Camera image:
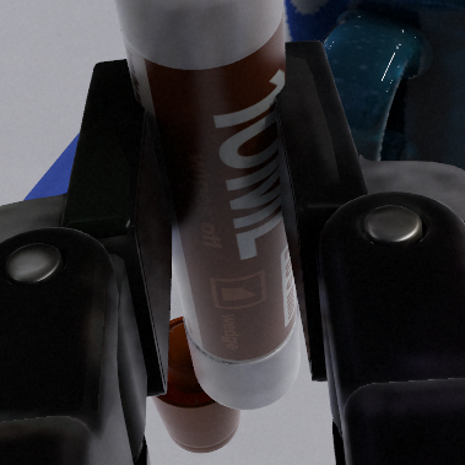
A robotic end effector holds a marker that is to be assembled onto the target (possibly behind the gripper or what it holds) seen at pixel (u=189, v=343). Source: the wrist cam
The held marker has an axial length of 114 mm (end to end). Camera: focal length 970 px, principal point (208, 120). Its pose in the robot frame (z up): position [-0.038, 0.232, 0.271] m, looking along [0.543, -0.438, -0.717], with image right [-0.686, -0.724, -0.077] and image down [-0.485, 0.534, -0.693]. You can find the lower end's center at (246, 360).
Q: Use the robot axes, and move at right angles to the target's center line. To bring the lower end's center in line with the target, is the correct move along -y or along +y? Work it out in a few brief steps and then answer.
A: Move right ≈ -9.3 mm, along [-0.60, -0.80, 0.00]
Move farther from the camera ≈ 7.1 mm, along [0.80, -0.60, 0.00]
y: -9.3 × -0.8 + 7.1 × -0.6 = 3.2 mm
Answer: +y
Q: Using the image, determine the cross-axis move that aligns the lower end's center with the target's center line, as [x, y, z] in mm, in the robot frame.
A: [11.3, 3.2, 0.0]
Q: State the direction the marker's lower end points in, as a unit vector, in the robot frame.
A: [0.04, -0.05, -1.00]
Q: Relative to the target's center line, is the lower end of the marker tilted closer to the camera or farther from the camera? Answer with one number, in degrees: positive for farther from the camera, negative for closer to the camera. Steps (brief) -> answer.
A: Lower end at (246, 360)
50 mm back along its center line: (223, 183)
If it were straight, that would be at (228, 164)
The difference has a component of 18.4 px closer to the camera
At about 5.8 px/mm, that's 18.4 / 5.8 = 3.2 mm
Its rear end leans asin(3.2 / 50) = 4° that way, so its lower end points farther from the camera
Answer: 4
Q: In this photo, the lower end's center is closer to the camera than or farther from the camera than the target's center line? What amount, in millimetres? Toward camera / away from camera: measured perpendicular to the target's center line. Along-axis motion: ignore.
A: Closer, 7.1 mm
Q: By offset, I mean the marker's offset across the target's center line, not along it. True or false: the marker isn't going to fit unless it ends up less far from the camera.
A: False
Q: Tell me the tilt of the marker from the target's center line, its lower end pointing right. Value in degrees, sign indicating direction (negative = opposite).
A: 1
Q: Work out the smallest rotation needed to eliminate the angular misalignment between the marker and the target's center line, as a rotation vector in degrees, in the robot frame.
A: [3, 2, 0]
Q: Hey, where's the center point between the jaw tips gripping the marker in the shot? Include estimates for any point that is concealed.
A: (217, 120)
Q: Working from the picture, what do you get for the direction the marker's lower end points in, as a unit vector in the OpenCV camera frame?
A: [0.09, 0.64, 0.76]
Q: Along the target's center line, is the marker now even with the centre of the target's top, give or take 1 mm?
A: No
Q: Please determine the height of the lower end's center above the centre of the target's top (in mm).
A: 3.8 mm
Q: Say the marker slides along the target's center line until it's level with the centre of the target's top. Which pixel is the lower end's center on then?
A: (247, 371)
